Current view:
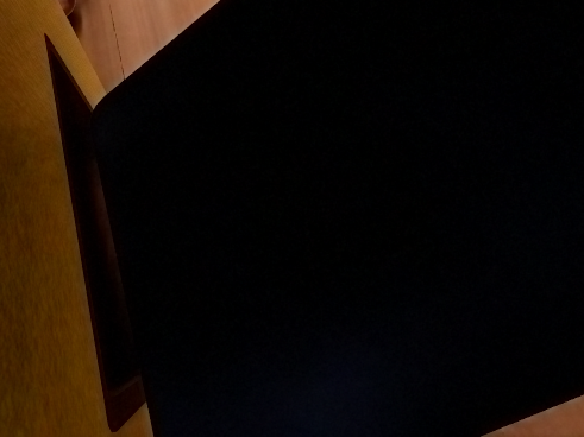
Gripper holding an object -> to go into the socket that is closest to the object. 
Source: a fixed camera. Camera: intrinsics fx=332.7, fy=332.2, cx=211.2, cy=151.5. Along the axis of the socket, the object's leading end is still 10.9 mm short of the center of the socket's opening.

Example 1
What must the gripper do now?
Tilt the object's back end 12 degrees down in the image and 24 degrees away from the camera, pivoting on its leading end. Twist it 7 degrees counterclockwise, as seen from its back end. Move the object 14.4 mm up in the image and 11.7 mm away from the camera. Then slide it straight in.

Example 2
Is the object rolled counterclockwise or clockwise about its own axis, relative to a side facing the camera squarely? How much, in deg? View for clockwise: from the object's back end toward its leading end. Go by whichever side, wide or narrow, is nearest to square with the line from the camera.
clockwise, 20 degrees
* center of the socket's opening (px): (104, 210)
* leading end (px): (173, 267)
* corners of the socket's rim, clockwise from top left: (49, 46), (103, 130), (158, 366), (109, 400)
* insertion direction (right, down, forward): [-0.94, 0.31, -0.12]
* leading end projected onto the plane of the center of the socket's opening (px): (111, 290)
